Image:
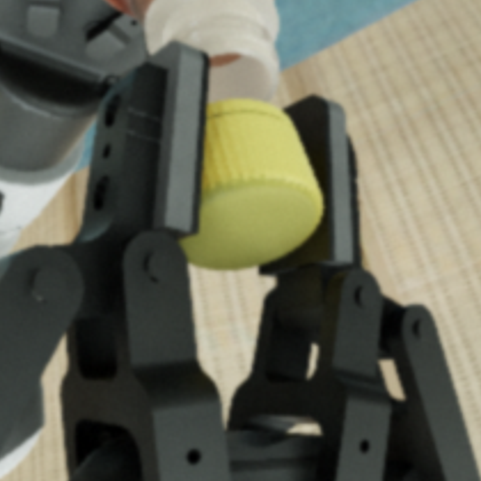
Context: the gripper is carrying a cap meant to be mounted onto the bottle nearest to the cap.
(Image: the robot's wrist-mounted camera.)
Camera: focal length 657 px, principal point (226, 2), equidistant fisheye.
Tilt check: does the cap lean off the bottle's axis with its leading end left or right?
left
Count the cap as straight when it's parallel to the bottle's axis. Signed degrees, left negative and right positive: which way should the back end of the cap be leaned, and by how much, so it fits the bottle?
-3.6°
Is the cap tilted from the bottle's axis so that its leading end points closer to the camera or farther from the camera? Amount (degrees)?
farther, 3.7°
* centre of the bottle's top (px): (225, 88)
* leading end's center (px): (224, 150)
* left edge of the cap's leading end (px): (153, 168)
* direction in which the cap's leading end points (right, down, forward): [-0.22, -0.56, 0.80]
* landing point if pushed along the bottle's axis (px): (212, 94)
